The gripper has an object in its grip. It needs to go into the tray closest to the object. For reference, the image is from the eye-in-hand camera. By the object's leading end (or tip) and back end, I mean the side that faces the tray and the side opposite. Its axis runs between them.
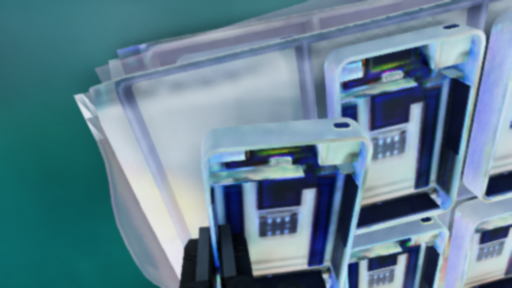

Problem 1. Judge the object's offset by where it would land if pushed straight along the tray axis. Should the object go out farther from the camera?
No
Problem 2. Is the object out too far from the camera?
Yes
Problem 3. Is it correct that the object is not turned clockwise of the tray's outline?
No
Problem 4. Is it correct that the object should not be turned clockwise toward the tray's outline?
Yes
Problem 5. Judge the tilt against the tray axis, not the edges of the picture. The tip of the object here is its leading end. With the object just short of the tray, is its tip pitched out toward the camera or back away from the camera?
Out toward the camera
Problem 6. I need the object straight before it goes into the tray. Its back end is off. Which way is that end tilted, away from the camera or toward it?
Away from the camera.
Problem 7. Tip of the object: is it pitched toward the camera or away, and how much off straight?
Toward, 2°
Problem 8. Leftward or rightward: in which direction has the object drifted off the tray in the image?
Rightward
